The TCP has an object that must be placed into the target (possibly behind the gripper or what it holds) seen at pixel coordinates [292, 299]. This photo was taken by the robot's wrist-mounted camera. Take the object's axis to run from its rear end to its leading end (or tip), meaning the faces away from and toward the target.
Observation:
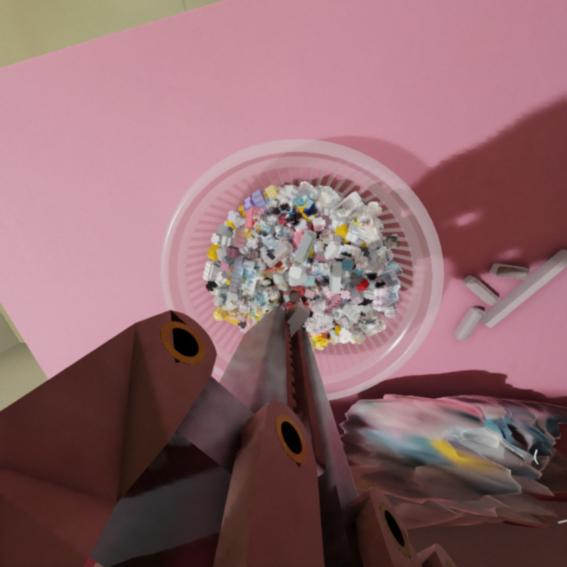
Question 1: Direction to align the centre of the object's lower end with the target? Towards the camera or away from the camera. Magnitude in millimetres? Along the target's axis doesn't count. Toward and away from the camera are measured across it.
away, 8.1 mm

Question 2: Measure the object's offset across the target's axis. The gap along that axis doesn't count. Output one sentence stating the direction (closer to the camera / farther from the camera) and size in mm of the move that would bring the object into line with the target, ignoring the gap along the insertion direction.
Move it 8.1 mm farther from the camera.

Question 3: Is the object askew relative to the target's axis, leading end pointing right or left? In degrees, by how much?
left, 2°
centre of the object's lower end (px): (288, 320)
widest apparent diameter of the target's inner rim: 268 px
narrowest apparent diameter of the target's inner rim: 246 px
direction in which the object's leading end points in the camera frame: [0.07, -0.31, 0.95]
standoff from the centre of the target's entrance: 37.4 mm
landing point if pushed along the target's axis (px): (294, 286)
